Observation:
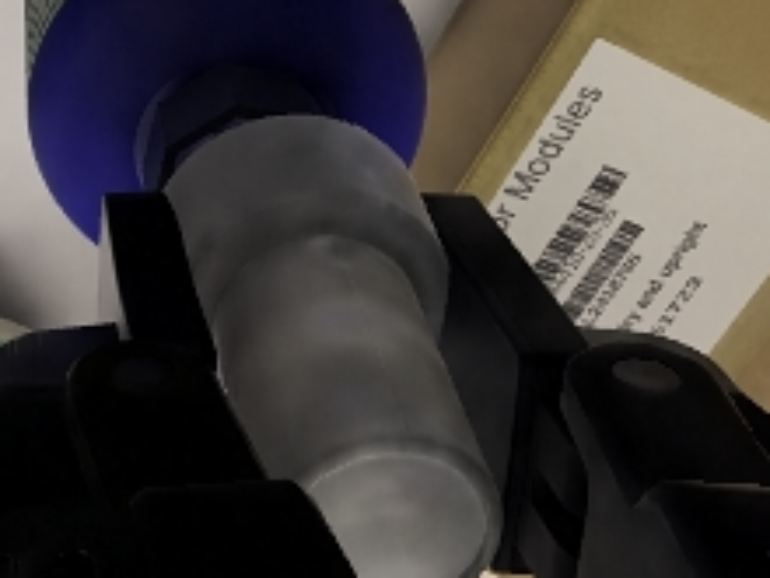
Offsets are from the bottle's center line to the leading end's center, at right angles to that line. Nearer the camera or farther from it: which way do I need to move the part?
Farther from it.
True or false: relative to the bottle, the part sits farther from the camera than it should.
False
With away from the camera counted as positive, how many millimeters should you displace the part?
2.0 mm
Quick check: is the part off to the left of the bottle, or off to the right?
It's off to the right.
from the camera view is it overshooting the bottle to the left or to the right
to the right
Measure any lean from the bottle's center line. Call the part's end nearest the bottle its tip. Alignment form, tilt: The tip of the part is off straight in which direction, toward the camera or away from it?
The tip is off straight by 2.0° toward the camera.
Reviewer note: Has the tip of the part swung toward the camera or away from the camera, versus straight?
The tip has swung 2.0° toward the camera.
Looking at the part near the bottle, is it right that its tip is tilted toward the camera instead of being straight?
Yes
